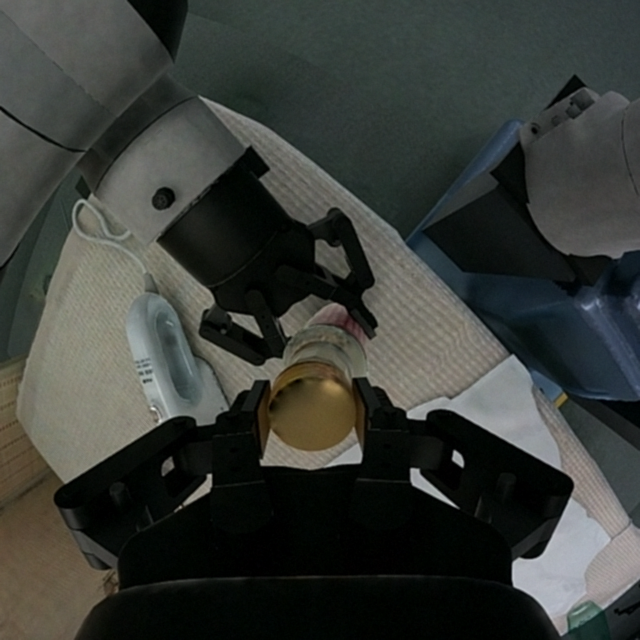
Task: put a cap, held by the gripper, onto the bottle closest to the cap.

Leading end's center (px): (311, 398)
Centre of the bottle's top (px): (314, 388)
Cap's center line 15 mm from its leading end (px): (311, 414)
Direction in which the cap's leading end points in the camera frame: [-0.02, -0.26, 0.96]
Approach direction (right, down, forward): [0.12, -0.16, 0.98]
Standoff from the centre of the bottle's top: 8 mm
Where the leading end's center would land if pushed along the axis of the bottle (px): (314, 392)
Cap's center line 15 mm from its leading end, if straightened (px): (306, 411)

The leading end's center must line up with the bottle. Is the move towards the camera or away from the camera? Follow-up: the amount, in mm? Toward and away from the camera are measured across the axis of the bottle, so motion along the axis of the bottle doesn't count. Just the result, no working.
Towards, 2 mm

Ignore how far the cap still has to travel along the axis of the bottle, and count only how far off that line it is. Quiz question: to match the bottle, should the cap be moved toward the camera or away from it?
Toward it

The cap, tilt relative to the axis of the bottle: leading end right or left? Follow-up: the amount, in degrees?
Left, 10°

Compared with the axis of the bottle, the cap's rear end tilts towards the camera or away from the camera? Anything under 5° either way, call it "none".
none
